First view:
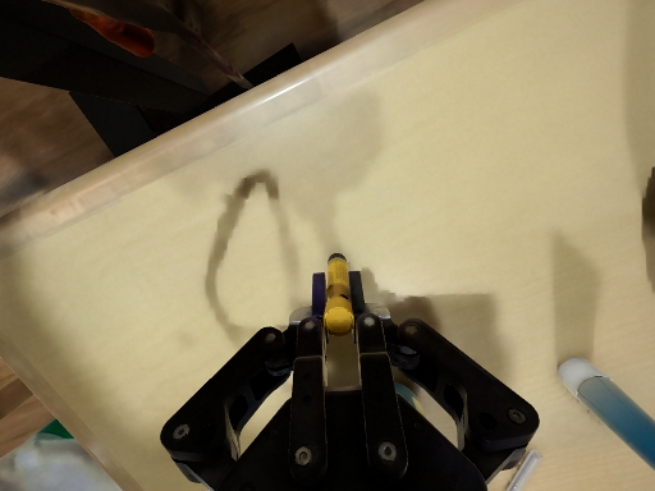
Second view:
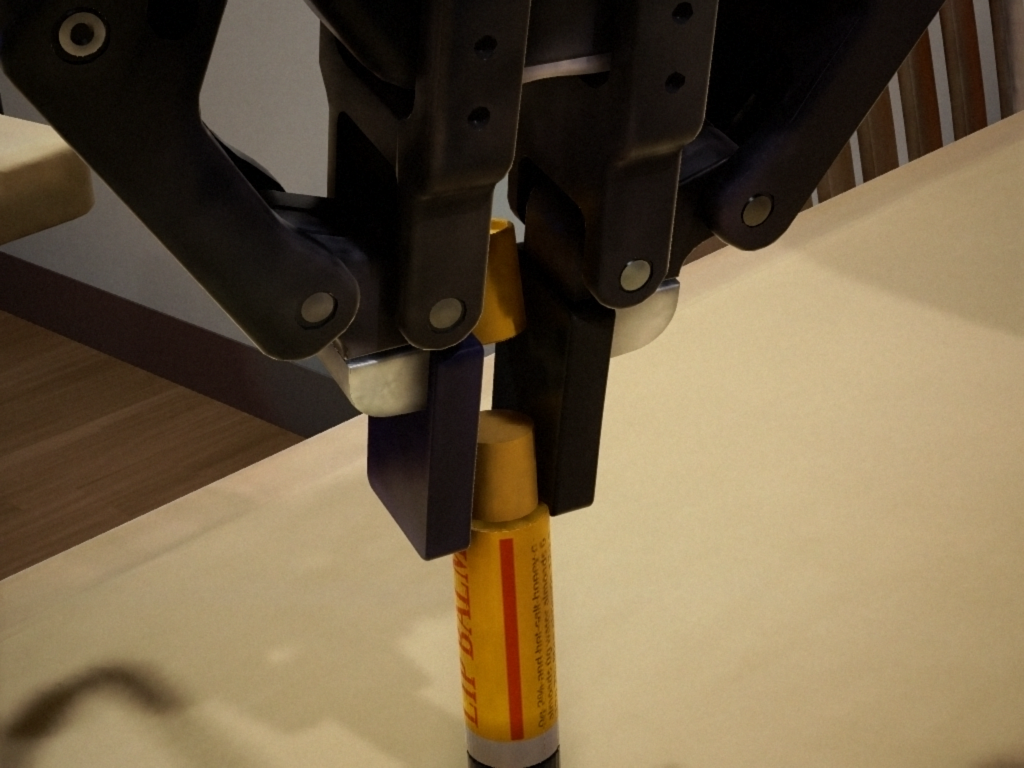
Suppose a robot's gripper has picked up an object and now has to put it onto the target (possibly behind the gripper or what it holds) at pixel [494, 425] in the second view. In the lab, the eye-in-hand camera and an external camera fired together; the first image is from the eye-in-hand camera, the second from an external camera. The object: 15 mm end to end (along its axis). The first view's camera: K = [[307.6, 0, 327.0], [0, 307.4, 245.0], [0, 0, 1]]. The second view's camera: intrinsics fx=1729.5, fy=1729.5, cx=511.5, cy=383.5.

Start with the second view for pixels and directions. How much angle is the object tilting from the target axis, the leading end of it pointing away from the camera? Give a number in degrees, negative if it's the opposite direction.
-8

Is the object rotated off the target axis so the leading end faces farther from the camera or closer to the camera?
closer

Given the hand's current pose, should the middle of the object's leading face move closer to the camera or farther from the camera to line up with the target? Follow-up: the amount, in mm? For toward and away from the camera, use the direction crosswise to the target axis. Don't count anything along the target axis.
2.5 mm closer

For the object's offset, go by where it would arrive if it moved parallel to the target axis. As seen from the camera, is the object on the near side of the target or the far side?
far

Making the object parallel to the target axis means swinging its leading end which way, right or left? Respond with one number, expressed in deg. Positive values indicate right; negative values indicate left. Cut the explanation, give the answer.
-4
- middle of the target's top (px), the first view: (339, 302)
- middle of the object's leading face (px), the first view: (338, 310)
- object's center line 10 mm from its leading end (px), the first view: (338, 317)
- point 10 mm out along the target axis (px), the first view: (340, 311)
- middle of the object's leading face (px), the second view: (474, 333)
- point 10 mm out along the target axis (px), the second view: (490, 362)
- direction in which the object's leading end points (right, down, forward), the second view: [0.12, 0.95, 0.28]
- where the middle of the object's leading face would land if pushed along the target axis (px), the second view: (479, 419)
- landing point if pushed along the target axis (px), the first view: (337, 298)

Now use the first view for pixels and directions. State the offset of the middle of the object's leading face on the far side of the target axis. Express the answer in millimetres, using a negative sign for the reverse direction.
-3.1

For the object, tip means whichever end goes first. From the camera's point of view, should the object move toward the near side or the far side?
Toward the far side.
